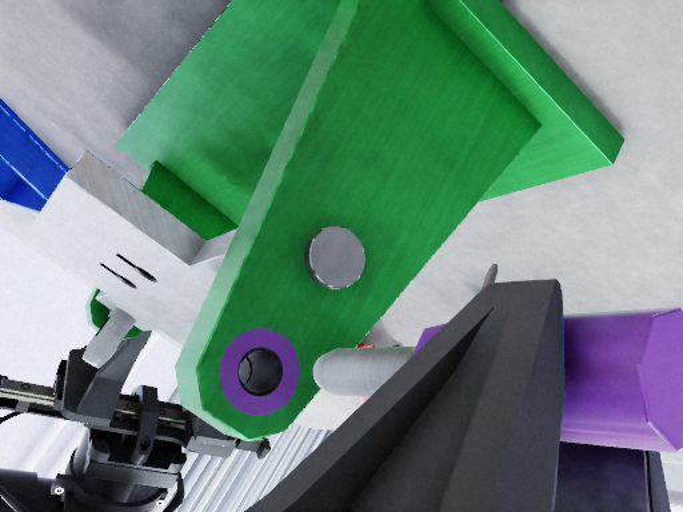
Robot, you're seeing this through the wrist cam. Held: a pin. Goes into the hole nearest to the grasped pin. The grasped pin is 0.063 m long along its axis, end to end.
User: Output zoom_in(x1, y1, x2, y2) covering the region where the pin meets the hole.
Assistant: zoom_in(160, 240, 420, 500)
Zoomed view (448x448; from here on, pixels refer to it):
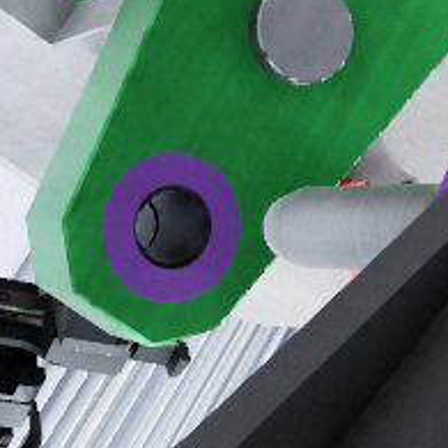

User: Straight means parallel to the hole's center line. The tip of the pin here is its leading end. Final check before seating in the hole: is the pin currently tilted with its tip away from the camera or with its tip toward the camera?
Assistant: It is tilted with its tip 8° toward the camera.

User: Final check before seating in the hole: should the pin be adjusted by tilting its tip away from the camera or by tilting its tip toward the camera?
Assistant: It should be adjusted by tilting its tip 8° away from the camera.

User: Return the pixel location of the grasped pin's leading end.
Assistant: (286, 227)

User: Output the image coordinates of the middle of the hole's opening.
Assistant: (173, 227)

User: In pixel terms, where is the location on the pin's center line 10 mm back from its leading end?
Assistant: (347, 228)

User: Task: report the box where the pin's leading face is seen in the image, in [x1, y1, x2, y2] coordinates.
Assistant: [258, 194, 312, 260]

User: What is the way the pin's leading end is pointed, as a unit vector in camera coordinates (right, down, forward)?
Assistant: [-0.60, 0.12, 0.79]

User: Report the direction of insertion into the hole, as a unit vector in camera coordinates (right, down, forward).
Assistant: [-0.48, 0.13, 0.87]

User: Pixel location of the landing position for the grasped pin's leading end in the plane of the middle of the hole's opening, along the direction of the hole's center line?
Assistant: (177, 224)
